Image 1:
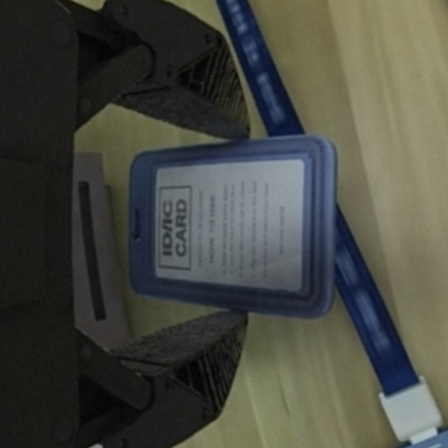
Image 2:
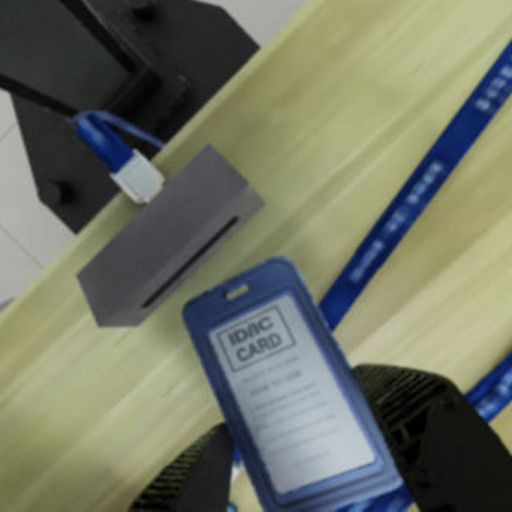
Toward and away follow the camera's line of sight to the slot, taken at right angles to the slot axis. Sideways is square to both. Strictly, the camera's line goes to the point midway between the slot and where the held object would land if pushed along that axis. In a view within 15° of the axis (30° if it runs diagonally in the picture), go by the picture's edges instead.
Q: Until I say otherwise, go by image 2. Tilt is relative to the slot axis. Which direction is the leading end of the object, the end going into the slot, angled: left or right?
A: right

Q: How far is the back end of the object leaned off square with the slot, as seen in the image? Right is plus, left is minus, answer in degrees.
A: -11°

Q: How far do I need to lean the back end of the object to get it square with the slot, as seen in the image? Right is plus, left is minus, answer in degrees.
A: 11°

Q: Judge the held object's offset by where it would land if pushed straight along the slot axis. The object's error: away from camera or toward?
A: Away from the camera.

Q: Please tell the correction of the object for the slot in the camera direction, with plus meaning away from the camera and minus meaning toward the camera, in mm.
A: -14.3 mm

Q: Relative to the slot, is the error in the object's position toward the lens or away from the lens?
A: Away from the lens

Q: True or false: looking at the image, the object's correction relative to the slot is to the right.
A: False

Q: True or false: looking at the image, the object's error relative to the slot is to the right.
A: True

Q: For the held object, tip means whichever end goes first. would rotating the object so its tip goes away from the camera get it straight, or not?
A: yes
